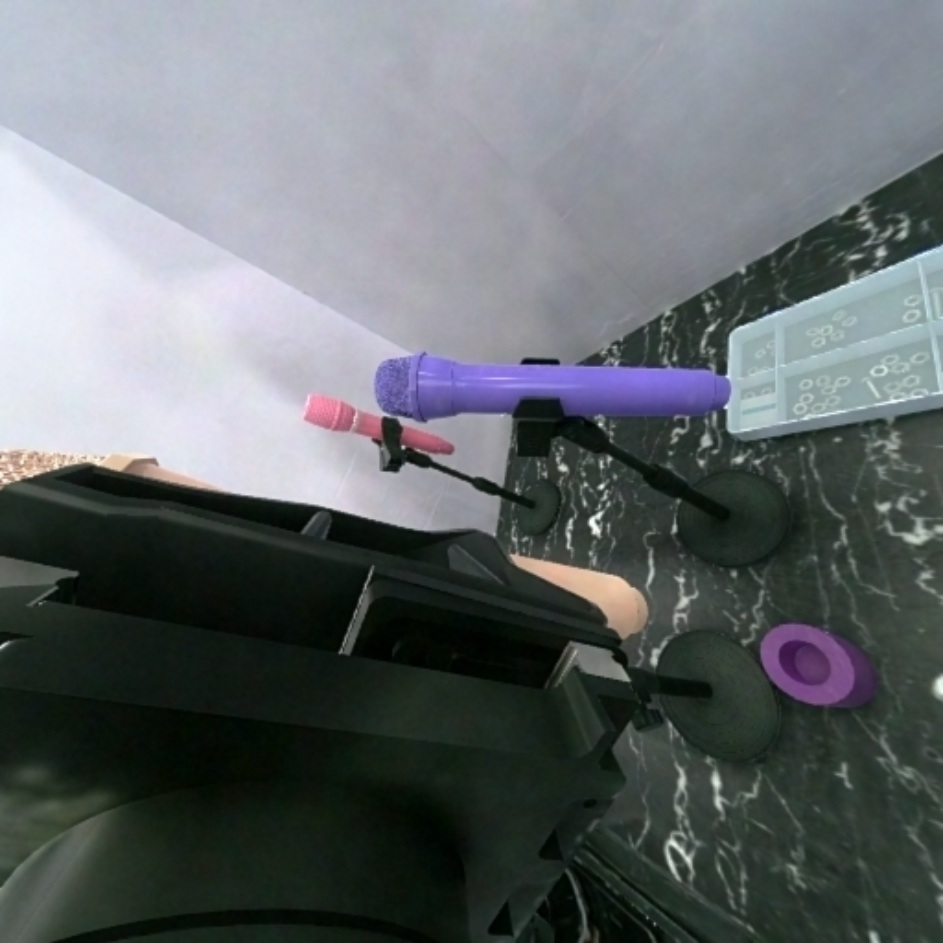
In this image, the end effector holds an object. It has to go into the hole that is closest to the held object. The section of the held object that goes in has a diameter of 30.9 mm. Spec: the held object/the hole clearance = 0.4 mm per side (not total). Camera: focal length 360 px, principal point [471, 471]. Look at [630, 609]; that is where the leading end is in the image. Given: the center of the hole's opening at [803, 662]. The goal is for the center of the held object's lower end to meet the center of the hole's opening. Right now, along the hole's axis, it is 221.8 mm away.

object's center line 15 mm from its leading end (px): [607, 606]
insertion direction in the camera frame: [0.82, 0.34, 0.46]
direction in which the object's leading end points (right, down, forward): [0.89, 0.24, 0.38]
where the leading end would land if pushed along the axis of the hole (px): [803, 655]
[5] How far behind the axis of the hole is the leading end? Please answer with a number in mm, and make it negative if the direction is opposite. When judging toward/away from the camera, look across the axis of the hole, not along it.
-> 0
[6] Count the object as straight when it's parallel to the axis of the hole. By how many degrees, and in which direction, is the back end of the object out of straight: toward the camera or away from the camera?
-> 7°, away from the camera
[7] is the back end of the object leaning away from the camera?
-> yes
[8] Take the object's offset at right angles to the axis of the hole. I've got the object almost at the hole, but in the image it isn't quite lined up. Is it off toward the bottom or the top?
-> top
